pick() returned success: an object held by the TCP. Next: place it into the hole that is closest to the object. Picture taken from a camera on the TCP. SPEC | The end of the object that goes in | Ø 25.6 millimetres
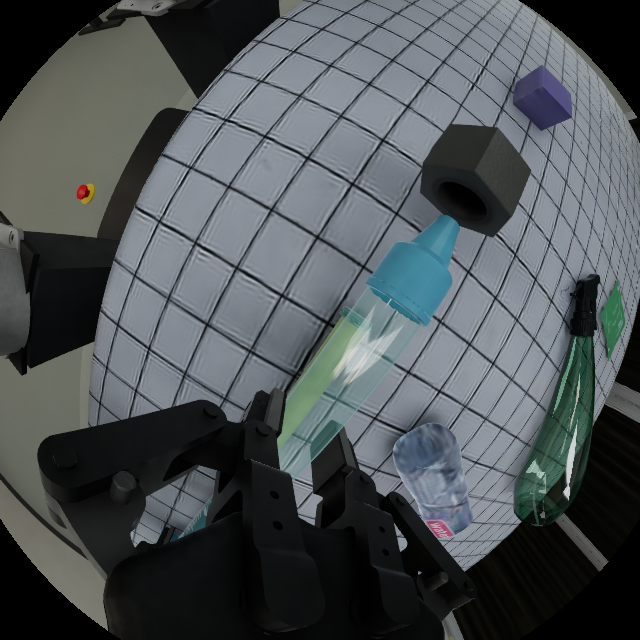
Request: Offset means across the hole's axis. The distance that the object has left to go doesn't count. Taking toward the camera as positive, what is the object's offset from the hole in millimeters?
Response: 2 mm
